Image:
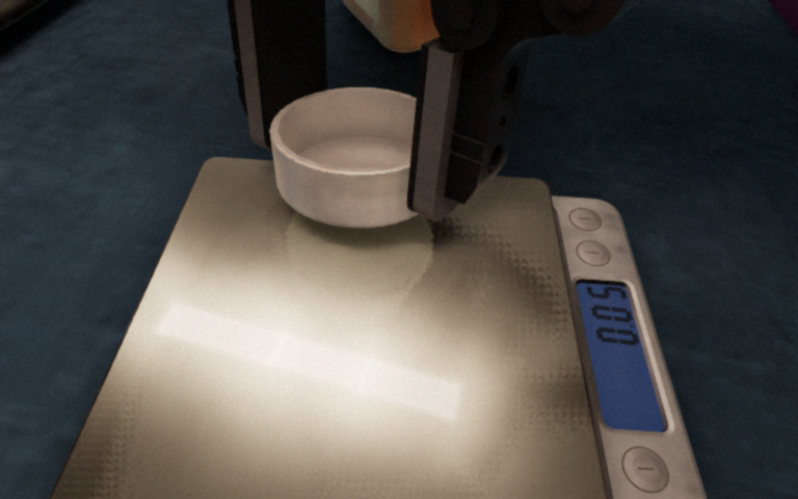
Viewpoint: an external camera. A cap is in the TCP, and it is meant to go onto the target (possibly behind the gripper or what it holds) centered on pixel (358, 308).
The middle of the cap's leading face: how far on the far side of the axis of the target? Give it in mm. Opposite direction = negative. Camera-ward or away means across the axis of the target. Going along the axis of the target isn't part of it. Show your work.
Bottom at (360, 180), target at (358, 308)
Gap along the axis ≈ 9.4 mm
Pushed straight on, it lands at (360, 208)
Its miss has a component of 99.4 px further from the camera
Scale that way ≈ 3.1 px/mm
Offset = 99.4 / 3.1 = 32.1 mm
Answer: 32.1
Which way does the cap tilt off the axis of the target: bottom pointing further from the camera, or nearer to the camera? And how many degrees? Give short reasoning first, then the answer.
Bottom at (360, 180)
10 mm back along its center line: (359, 145)
If it were straight, that would be at (359, 149)
The difference has a component of 3.3 px further from the camera
At about 2.64 px/mm, that's 3.3 / 2.64 = 1.2 mm
Its top leans asin(1.2 / 10) = 7° that way, so its bottom points nearer to the camera
Answer: 7 degrees nearer
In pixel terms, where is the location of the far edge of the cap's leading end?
(359, 139)
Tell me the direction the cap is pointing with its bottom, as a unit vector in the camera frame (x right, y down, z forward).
[-0.03, 0.75, 0.66]
